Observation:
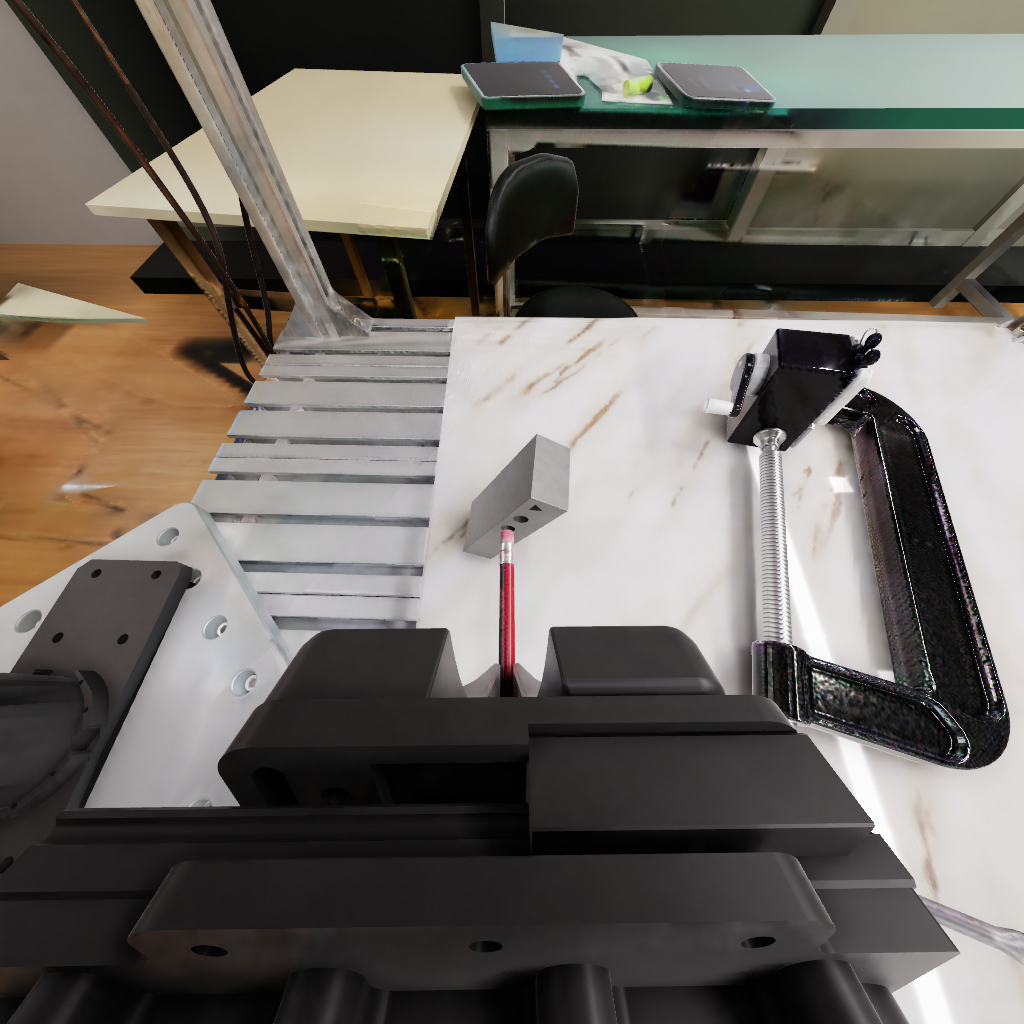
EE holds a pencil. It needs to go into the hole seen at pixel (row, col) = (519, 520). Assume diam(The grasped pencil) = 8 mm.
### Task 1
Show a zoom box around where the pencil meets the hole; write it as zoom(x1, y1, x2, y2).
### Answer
zoom(450, 480, 570, 600)
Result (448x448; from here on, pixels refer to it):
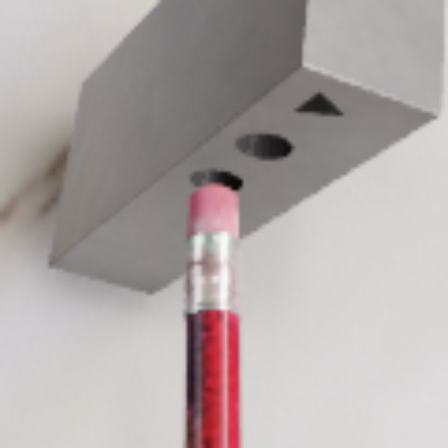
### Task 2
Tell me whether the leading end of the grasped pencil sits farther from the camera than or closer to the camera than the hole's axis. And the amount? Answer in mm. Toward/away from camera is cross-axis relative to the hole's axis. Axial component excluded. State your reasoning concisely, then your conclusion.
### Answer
Leading end at (213, 193), hole at (264, 146)
Gap along the axis ≈ 10.8 mm
Pushed straight in, it lands at (221, 127)
Its miss has a component of 14.0 px closer to the camera
Scale that way ≈ 3.01 px/mm
Offset = 14.0 / 3.01 = 4.7 mm
=> Closer, 4.7 mm
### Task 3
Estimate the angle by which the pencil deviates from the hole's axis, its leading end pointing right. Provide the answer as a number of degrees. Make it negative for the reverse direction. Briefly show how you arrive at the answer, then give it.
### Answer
Leading end at (213, 193)
30 mm back along its center line: (213, 394)
If it were straight, that would be at (188, 396)
The difference has a component of 24.3 px right
At about 7.49 px/mm, that's 24.3 / 7.49 = 3.2 mm
Its rear end leans asin(3.2 / 30) = 6° that way, so its leading end points left
=> -6
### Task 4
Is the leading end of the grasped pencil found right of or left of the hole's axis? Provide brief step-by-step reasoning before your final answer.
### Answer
Leading end at (213, 193), hole at (264, 146)
Gap along the axis ≈ 10.8 mm
Pushed straight in, it lands at (221, 127)
Its miss has a component of 44.7 px left
Scale that way ≈ 6.66 px/mm
Offset = 44.7 / 6.66 = 6.7 mm
=> Left
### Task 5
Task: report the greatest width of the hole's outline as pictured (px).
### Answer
58 px
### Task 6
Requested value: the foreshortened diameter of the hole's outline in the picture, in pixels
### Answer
26 px
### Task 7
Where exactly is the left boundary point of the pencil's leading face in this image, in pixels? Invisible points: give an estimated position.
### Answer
(188, 193)
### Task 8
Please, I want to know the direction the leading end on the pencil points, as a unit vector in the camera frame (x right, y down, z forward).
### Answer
[-0.01, -0.86, 0.50]
